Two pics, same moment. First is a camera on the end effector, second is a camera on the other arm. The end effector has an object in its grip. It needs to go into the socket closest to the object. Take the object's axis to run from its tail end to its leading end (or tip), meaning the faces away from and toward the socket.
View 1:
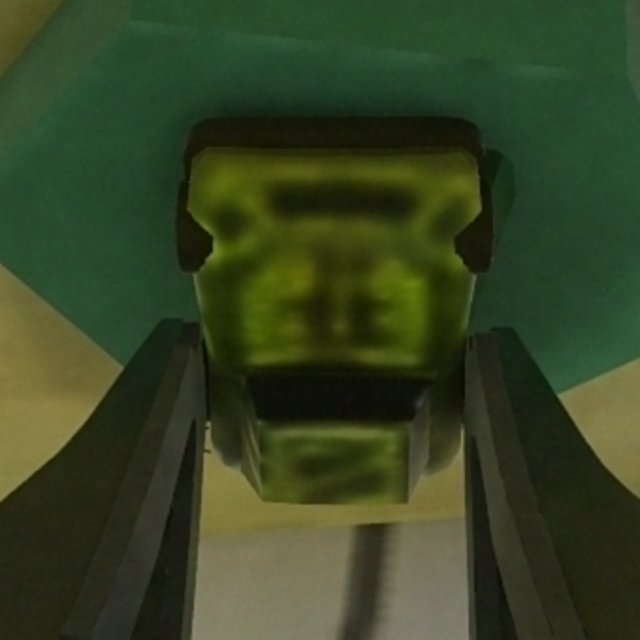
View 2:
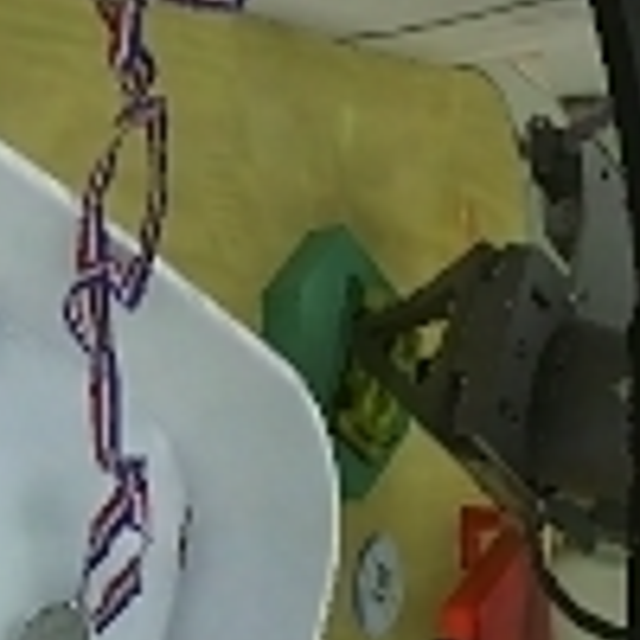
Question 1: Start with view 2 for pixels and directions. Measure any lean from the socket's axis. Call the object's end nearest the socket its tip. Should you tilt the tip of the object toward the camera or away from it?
toward

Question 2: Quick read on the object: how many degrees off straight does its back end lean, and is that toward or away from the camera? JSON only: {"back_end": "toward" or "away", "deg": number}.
{"back_end": "toward", "deg": 7}

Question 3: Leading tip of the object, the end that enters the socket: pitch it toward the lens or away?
Toward the lens

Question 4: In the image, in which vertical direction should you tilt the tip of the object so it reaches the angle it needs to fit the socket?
Down

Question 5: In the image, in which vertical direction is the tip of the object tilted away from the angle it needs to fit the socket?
Up

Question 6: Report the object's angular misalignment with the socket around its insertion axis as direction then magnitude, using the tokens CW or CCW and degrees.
CCW 6

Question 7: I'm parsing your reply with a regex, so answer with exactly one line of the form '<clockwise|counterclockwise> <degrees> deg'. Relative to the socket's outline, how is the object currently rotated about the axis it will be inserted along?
counterclockwise 6 deg

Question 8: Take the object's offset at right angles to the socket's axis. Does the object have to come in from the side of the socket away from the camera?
No

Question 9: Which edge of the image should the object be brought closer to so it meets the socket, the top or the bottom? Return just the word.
top

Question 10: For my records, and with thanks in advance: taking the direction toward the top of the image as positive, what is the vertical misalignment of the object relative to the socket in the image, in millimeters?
-5.6 mm

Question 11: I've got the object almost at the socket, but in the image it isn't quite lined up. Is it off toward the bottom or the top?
bottom
